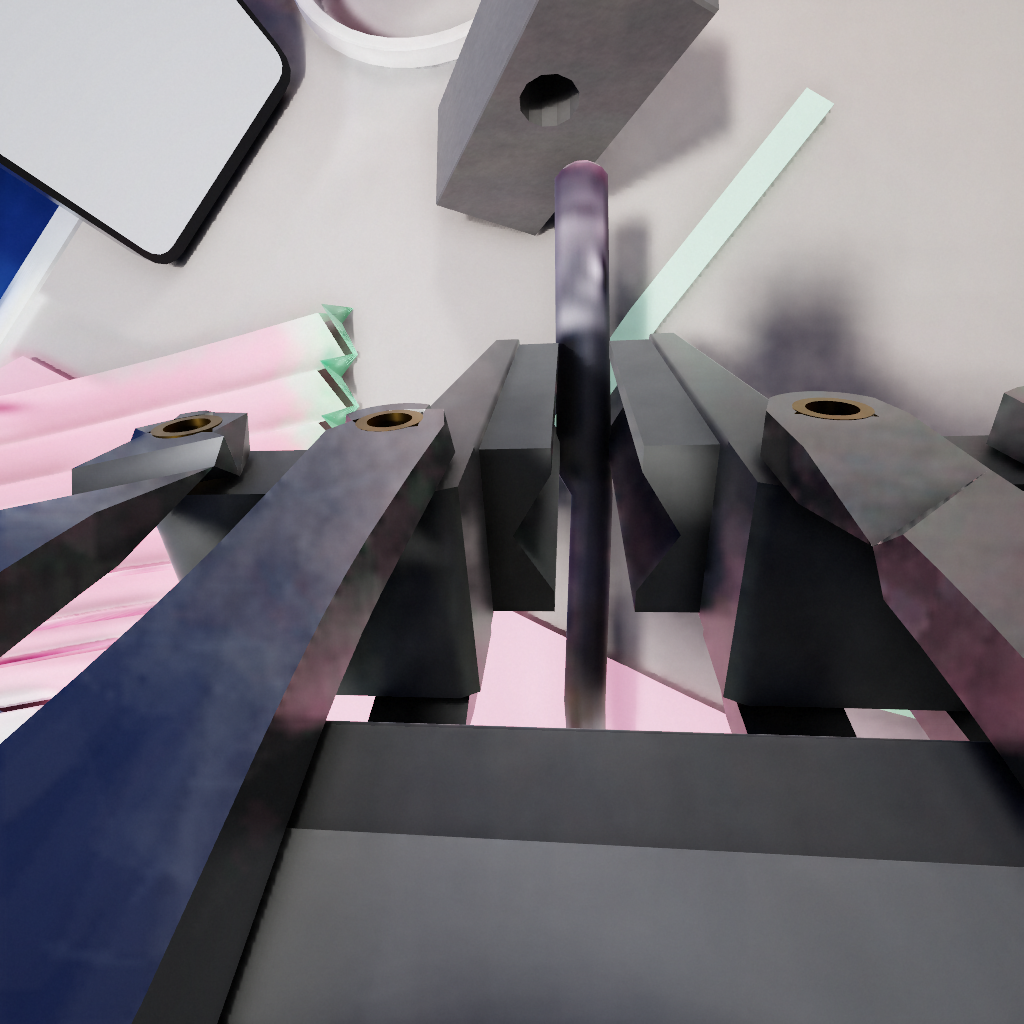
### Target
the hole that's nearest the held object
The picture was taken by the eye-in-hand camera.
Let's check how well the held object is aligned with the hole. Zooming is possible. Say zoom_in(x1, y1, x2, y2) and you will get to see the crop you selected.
zoom_in(370, 0, 720, 350)
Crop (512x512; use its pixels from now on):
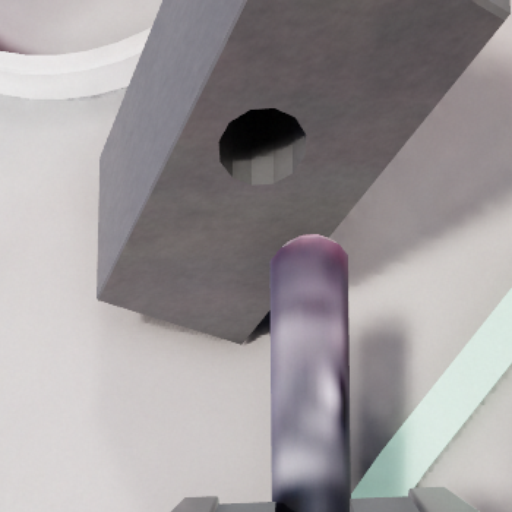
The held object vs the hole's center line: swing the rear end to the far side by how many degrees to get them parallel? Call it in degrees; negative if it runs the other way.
-6
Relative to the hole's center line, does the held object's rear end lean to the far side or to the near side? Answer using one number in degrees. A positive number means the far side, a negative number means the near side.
6
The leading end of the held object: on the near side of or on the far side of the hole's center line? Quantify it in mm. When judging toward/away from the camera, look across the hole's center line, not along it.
Near side, 1 mm
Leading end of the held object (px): (309, 251)
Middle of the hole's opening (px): (262, 148)
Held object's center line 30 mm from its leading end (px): (309, 462)
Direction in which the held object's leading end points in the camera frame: [0.00, -1.00, 0.04]
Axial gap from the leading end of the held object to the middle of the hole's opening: 18 mm
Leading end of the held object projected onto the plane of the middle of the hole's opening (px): (307, 141)
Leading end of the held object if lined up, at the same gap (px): (263, 258)
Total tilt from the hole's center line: 6 degrees
